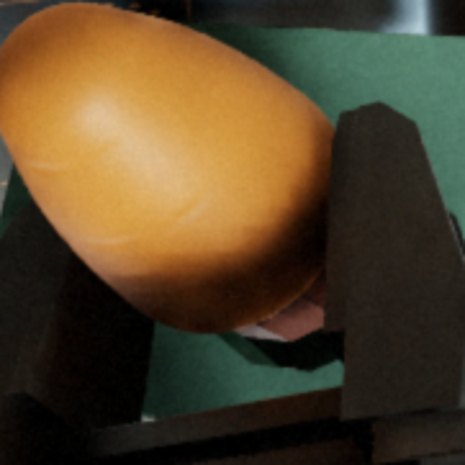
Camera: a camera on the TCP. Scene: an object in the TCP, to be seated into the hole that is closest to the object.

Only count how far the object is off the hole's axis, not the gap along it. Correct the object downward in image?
Yes

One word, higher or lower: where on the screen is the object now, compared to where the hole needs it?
higher

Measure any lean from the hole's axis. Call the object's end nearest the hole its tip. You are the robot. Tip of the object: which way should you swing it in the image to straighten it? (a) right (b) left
b

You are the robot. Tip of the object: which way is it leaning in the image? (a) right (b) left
a

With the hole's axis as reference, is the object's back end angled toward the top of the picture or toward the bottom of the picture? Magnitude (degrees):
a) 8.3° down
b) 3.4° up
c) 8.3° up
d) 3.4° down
c

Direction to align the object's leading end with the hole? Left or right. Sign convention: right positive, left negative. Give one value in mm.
1.3

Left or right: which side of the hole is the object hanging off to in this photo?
left
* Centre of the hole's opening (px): (296, 251)
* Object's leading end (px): (285, 241)
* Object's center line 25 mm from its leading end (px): (219, 189)
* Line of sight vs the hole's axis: 14.8°
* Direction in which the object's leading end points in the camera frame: [0.31, 0.43, 0.85]
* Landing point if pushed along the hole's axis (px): (289, 244)
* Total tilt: 12.1°
